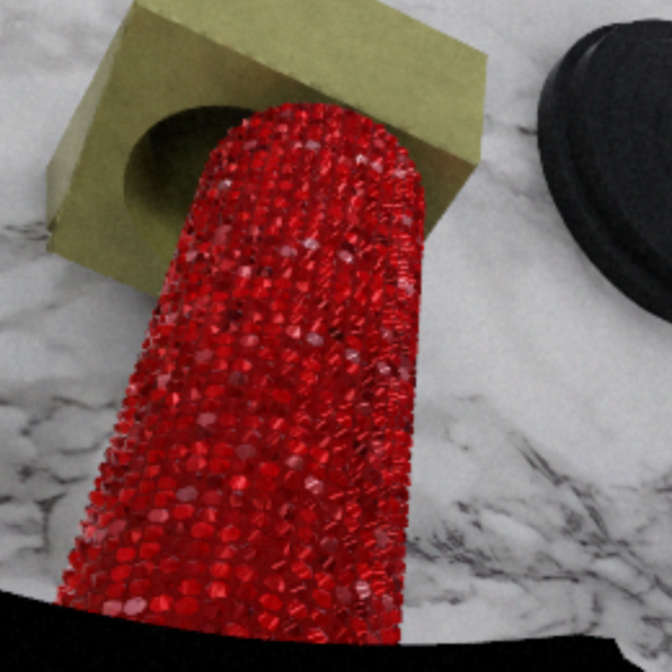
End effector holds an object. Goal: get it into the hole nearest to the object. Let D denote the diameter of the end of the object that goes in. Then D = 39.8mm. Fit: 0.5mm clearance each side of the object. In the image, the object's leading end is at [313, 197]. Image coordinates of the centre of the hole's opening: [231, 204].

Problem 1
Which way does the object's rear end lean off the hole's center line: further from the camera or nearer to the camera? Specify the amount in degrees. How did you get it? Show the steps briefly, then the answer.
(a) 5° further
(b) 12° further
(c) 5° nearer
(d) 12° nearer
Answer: If it were straight, the object would be seen about 37° from end-on
It's seen about 32° from end-on
Its rear end leans 37 - 32 = 5° nearer to the camera, so its leading end points further from the camera
Final answer: c
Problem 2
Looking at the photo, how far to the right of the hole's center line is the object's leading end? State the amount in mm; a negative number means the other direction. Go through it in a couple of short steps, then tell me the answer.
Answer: Leading end at [313, 197], hole at [231, 204]
Gap along the axis ≈ 3.8 mm
Pushed straight in, it lands at [316, 185]
Its miss has a component of 76.5 px to the right
Scale that way ≈ 5.54 px/mm
Offset = 76.5 / 5.54 = 13.8 mm
Final answer: 13.8
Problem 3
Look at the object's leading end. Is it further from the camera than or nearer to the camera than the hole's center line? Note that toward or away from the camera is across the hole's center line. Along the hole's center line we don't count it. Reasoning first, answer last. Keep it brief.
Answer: Leading end at [313, 197], hole at [231, 204]
Gap along the axis ≈ 3.8 mm
Pushed straight in, it lands at [316, 185]
Its miss has a component of 41.1 px nearer to the camera
Scale that way ≈ 4.5 px/mm
Offset = 41.1 / 4.5 = 9.1 mm
Final answer: nearer
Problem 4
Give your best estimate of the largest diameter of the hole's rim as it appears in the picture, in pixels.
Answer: 223
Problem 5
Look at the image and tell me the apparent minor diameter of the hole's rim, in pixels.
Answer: 178
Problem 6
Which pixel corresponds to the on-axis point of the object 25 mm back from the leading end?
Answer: [297, 280]
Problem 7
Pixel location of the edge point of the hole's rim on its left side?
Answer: [123, 173]
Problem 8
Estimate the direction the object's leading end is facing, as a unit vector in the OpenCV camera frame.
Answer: [0.13, -0.67, 0.73]
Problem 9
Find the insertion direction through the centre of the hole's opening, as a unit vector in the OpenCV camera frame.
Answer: [0.16, -0.73, 0.67]
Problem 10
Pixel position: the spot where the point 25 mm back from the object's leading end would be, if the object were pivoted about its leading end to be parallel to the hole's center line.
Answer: [292, 289]
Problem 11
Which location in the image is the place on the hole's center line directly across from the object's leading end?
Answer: [228, 216]
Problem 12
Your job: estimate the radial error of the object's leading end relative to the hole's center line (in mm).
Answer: 16.6
